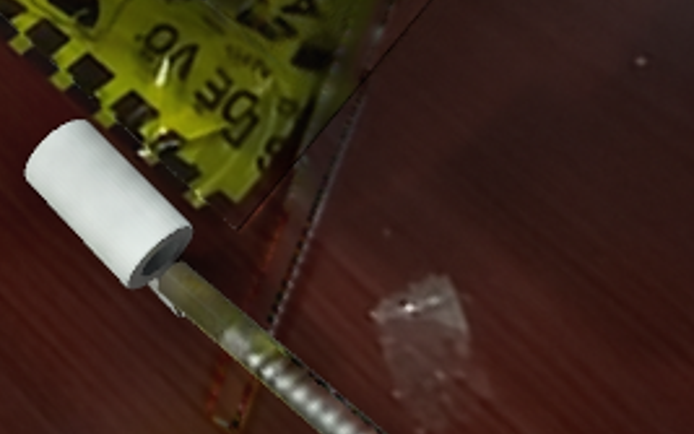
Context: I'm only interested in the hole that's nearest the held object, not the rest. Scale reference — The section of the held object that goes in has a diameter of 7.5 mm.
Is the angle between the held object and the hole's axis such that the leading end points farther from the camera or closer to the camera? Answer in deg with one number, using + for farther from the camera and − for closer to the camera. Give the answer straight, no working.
6
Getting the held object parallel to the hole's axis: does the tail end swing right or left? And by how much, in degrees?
Left, 5°
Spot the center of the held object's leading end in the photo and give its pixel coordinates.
[171, 276]
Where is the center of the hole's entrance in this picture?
[160, 258]
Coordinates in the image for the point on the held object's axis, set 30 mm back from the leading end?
[291, 379]
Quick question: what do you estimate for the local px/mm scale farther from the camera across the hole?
1.5
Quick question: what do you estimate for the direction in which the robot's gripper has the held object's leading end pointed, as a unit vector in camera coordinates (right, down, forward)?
[-0.71, -0.59, 0.39]
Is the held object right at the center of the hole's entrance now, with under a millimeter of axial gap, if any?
No
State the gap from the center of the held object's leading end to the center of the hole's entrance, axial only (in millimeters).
4.0 mm
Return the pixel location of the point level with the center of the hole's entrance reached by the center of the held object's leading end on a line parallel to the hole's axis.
[157, 262]
